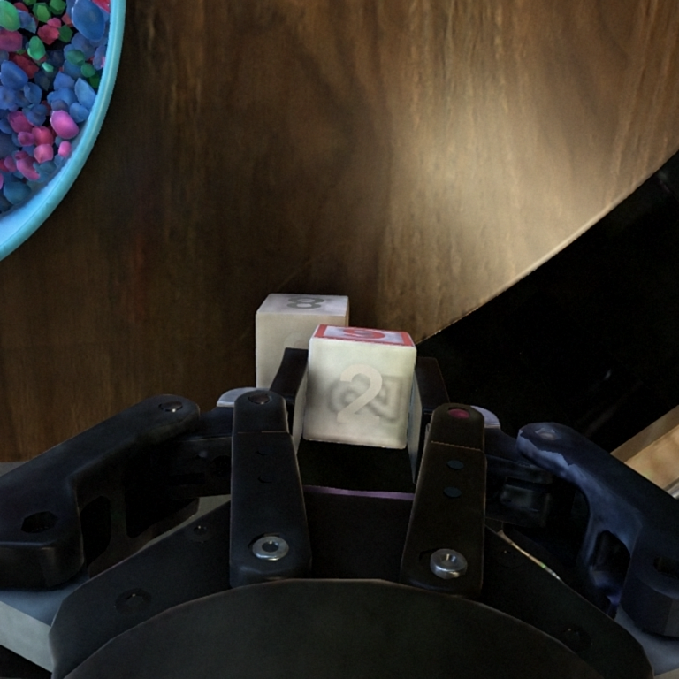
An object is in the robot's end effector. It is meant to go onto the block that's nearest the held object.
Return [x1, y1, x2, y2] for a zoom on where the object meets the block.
[150, 230, 480, 560]
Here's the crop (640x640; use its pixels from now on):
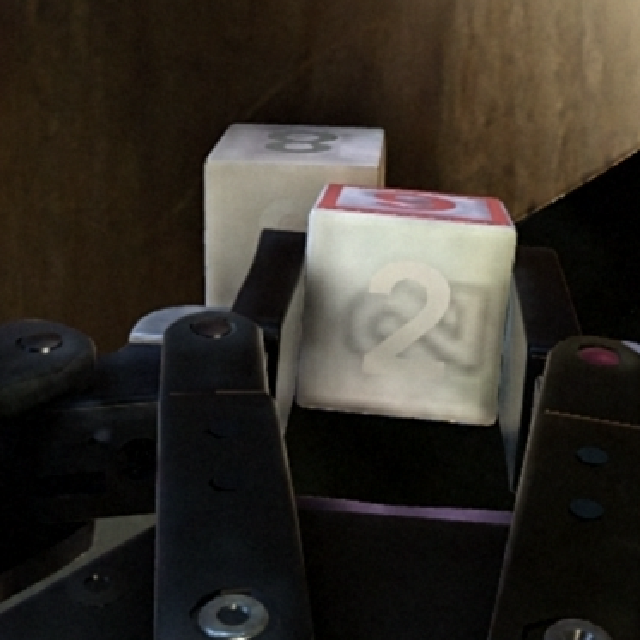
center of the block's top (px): [291, 247]
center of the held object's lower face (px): [405, 278]
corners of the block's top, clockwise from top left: [202, 159], [380, 165], [376, 332], [205, 325]
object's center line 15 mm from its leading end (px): [404, 297]
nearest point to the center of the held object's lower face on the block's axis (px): [288, 254]
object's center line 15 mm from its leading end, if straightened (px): [403, 310]
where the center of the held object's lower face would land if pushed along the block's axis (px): [405, 270]
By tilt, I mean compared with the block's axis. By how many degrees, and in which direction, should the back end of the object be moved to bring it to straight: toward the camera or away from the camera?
8°, away from the camera
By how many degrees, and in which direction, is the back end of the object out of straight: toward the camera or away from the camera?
8°, toward the camera
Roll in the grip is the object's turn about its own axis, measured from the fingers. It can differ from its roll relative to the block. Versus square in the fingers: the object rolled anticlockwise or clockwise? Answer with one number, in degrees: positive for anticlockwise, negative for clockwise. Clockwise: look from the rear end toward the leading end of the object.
-1
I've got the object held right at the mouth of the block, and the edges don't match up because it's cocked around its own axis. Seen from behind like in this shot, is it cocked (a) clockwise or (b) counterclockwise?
a
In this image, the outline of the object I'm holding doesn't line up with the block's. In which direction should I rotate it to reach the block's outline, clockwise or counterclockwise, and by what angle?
Counterclockwise, 4°.
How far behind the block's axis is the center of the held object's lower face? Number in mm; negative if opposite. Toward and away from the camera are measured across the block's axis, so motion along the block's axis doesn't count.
0.1
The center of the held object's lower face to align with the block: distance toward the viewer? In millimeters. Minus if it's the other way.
0.1
